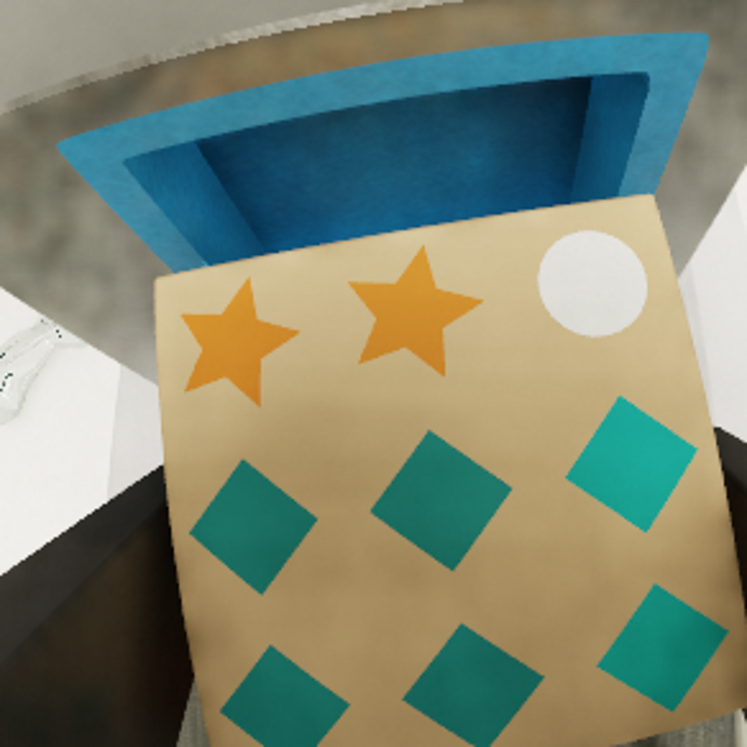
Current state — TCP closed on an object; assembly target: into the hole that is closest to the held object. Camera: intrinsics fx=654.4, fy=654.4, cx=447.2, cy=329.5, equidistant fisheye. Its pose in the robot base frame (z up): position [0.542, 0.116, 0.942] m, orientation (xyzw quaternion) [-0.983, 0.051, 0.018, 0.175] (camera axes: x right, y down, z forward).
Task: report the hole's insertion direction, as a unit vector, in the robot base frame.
[-0.04, 1.00, 0.00]
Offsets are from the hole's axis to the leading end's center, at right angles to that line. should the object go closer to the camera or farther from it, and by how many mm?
closer to the camera, 7 mm
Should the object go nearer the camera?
Yes
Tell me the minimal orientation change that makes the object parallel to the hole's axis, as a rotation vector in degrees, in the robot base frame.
[-5, 0, -1]
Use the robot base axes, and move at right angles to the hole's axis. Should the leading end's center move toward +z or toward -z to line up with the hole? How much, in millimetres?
7 mm +z
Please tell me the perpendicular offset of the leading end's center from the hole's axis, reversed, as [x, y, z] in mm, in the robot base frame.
[0.3, 0.0, 7.3]
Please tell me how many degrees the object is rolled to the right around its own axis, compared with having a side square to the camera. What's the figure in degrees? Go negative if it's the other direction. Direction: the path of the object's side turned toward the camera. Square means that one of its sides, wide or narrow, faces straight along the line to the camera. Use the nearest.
-1
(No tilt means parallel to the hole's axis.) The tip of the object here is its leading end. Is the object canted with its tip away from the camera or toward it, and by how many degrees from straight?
Tip toward the camera, 5°
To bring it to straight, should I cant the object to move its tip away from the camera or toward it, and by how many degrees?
Tip away from the camera, 5°
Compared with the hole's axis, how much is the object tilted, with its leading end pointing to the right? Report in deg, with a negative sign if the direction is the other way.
-1
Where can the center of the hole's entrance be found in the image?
(410,237)
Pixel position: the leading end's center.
(418,302)
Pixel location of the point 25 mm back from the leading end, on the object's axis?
(444,470)
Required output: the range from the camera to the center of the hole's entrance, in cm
9.4 cm
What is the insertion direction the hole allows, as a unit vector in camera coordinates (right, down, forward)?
[-0.14, -0.93, 0.35]
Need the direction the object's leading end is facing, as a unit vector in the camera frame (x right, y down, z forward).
[-0.16, -0.95, 0.26]
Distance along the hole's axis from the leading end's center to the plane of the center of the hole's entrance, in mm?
7 mm
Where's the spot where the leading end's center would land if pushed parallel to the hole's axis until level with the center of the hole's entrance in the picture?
(413,260)
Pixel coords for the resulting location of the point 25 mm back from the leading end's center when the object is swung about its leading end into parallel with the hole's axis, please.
(441,469)
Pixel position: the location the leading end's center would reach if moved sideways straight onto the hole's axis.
(416,282)
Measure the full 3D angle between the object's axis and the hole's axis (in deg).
5
